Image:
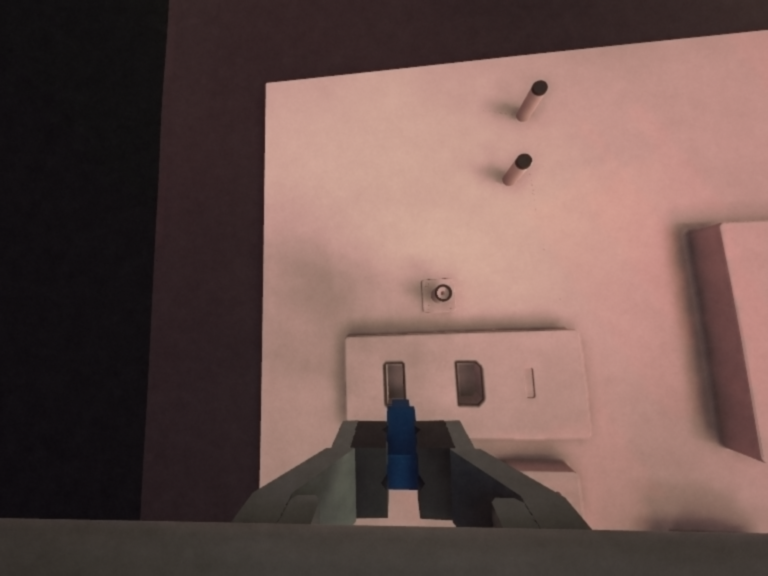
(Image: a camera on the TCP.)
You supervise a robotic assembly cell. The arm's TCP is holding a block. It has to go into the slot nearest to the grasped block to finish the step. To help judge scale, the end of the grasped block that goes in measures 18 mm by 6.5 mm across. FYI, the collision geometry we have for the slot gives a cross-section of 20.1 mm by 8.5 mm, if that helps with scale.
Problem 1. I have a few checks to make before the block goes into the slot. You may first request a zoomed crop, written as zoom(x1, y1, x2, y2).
zoom(330, 320, 490, 480)
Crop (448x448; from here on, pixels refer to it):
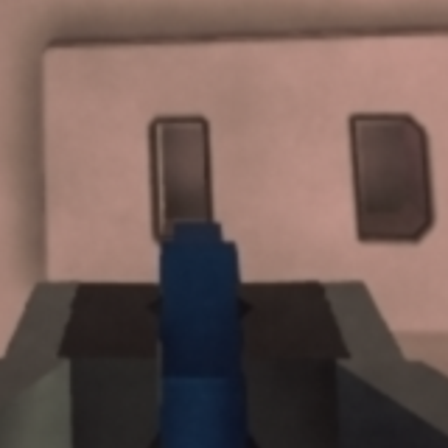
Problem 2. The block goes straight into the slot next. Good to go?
Not yet. Swing the block's back end 4° towards the camera, pivoting on its leading end. Shift the block 3.8 mm left and 5.3 mm towards the camera. Then push it straight in.
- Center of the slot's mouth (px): x=181, y=180
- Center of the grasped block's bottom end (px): x=200, y=287
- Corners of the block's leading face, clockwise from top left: x=173, y=222, x=220, y=221, x=226, y=353, x=179, y=354
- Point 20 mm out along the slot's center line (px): x=177, y=218
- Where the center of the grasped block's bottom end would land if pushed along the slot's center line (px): x=201, y=213
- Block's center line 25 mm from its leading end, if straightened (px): x=198, y=398
